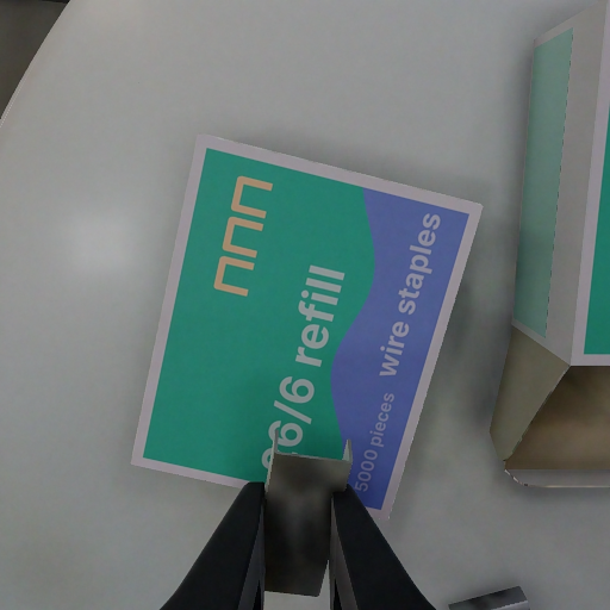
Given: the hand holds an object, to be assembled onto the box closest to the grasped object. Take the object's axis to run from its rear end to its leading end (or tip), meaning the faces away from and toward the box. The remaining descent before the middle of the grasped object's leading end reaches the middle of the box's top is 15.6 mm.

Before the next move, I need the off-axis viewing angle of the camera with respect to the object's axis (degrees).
44°
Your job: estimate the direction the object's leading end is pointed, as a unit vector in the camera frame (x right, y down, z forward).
[0.00, -0.43, 0.90]
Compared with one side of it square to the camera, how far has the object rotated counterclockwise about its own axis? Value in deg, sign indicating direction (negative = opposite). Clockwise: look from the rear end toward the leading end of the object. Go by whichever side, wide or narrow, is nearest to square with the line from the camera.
-9
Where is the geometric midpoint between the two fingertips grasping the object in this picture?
(297, 509)
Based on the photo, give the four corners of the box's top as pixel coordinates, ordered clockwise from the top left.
(196, 130), (486, 204), (389, 523), (128, 466)
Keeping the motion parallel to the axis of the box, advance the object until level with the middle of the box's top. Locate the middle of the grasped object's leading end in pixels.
(298, 462)
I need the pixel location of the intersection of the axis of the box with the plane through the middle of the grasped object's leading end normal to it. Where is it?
(299, 366)
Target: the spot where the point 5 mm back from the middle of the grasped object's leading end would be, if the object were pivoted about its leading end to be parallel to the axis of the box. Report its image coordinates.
(298, 519)
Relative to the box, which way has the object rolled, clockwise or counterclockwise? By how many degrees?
counterclockwise, 5°
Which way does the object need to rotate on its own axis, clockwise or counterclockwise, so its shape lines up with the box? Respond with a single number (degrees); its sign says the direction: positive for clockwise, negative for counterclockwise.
5
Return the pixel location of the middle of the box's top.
(299, 340)
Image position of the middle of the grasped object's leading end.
(298, 503)
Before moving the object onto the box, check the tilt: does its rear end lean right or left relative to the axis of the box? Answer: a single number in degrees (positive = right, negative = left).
0
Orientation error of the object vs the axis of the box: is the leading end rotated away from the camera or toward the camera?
toward
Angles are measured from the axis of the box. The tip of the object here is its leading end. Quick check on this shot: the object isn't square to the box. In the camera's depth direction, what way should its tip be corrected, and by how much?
Away from the camera, 14°
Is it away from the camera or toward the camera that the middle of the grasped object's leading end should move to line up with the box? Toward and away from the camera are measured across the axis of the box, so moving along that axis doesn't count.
toward
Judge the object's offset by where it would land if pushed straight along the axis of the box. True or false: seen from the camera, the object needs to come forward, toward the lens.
True
